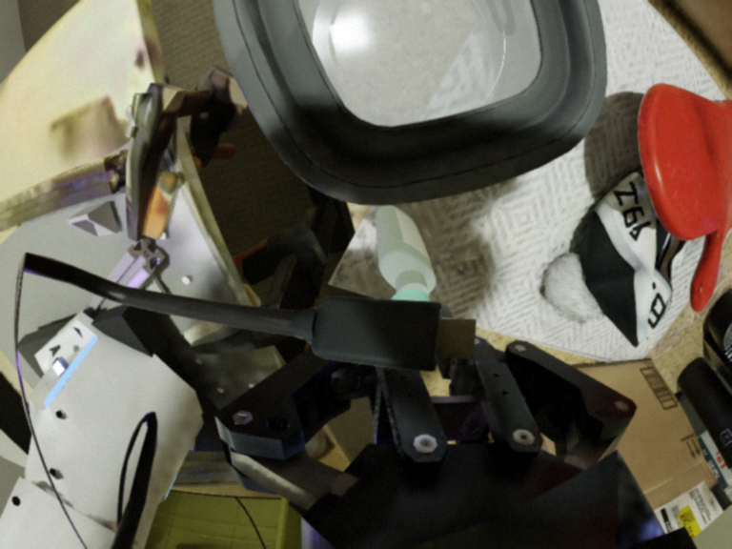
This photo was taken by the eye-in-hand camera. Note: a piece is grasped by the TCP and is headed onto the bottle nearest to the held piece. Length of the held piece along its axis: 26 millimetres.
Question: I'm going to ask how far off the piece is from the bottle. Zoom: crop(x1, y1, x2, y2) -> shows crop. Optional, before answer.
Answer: crop(350, 240, 450, 340)
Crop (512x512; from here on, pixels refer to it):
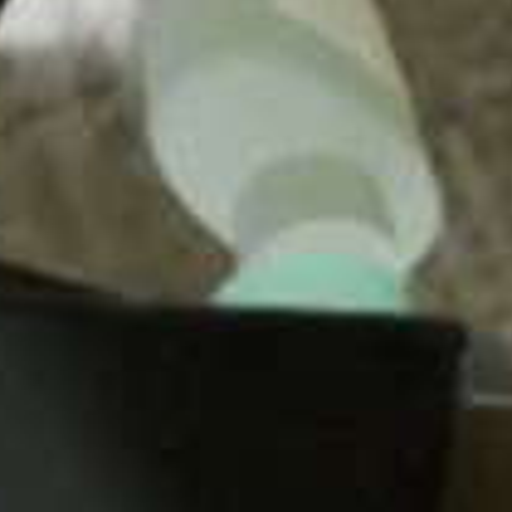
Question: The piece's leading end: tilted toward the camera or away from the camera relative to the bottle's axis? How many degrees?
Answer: 3 deg toward
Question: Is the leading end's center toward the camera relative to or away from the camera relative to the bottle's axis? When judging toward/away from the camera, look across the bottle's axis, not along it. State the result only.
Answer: away
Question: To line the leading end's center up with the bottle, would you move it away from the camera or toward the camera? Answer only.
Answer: toward
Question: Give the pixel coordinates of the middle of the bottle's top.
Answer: x=324, y=287
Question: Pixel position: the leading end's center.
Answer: x=307, y=331
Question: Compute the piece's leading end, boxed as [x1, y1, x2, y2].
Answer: [200, 245, 413, 409]
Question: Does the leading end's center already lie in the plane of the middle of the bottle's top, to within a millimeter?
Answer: no
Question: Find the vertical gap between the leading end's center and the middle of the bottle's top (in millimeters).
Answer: 4.2
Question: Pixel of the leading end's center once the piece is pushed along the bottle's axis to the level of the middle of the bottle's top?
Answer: x=303, y=307
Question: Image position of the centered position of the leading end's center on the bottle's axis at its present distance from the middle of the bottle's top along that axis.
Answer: x=329, y=310
